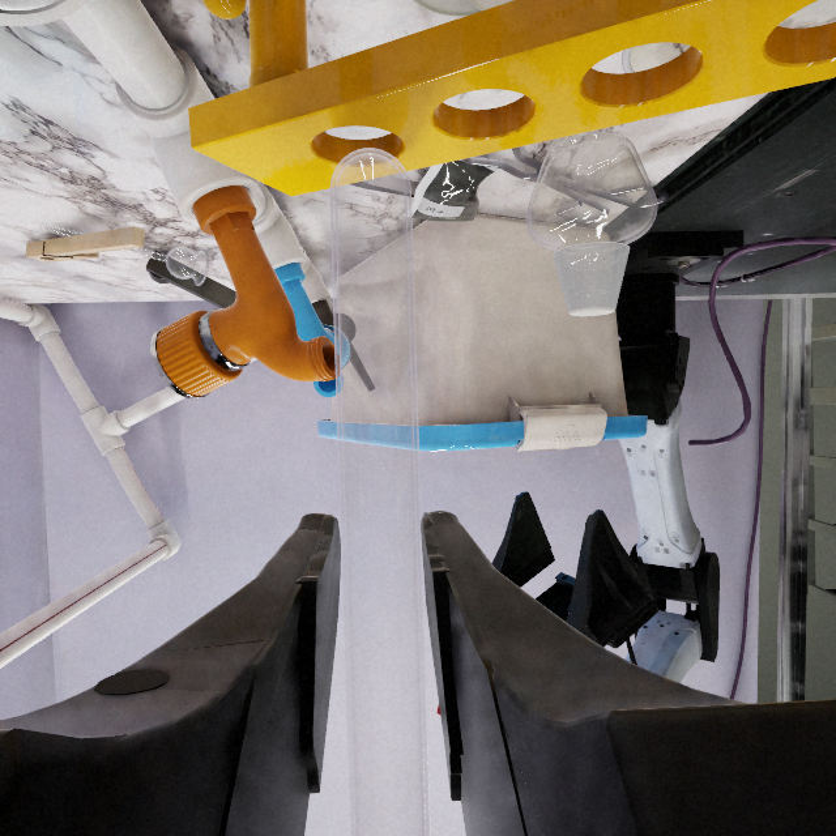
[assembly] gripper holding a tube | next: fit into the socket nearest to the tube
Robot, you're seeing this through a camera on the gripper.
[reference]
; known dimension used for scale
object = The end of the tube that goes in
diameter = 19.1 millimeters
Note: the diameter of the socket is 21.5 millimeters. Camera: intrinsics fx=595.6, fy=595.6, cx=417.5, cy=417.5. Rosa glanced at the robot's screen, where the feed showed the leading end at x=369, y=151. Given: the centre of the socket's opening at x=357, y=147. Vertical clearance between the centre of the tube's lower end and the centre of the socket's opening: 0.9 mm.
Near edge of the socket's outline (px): x=356, y=126
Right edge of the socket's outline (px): x=404, y=148
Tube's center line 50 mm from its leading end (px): x=375, y=359
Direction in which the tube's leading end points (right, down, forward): [-0.03, -1.00, -0.01]
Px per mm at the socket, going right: 4.2
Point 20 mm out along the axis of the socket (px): x=360, y=231
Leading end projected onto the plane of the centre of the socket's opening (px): x=369, y=148
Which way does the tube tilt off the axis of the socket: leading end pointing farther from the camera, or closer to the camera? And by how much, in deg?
Farther, 1 degree
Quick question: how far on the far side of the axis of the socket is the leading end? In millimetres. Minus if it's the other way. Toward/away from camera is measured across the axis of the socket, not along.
0
